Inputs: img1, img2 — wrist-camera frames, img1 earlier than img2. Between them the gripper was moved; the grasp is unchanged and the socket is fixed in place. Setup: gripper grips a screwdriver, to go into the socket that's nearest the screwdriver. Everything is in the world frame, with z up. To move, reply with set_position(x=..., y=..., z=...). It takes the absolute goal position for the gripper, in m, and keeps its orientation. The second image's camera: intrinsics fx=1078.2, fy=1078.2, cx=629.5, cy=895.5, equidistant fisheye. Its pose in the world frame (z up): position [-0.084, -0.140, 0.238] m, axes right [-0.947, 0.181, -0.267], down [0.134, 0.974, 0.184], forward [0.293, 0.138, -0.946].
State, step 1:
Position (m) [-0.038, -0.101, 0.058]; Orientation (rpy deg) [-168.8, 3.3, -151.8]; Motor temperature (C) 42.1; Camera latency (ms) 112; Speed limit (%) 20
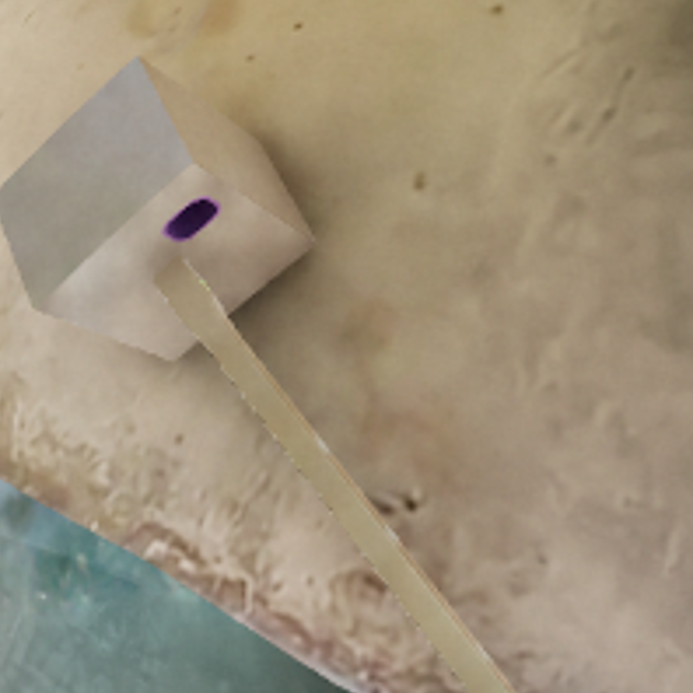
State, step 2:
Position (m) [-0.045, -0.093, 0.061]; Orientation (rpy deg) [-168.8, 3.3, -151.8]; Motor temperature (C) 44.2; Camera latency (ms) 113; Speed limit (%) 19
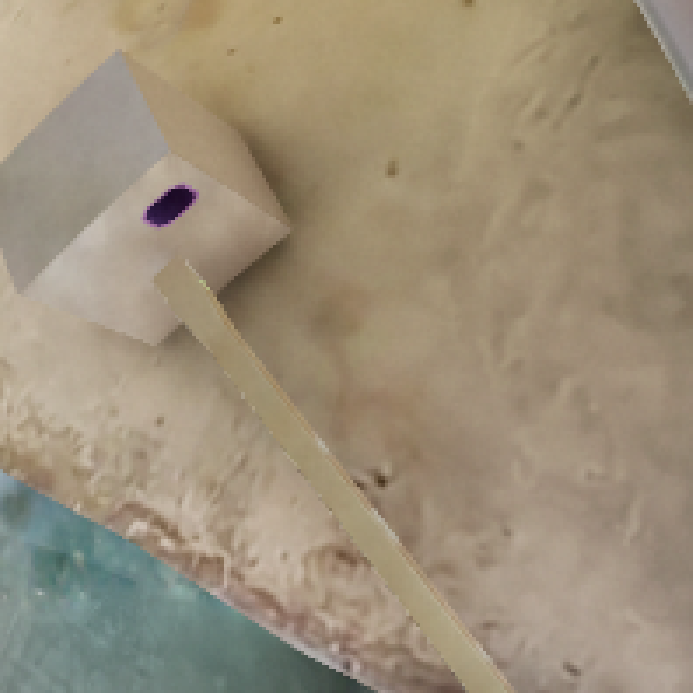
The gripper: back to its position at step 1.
set_position(x=-0.038, y=-0.101, z=0.058)
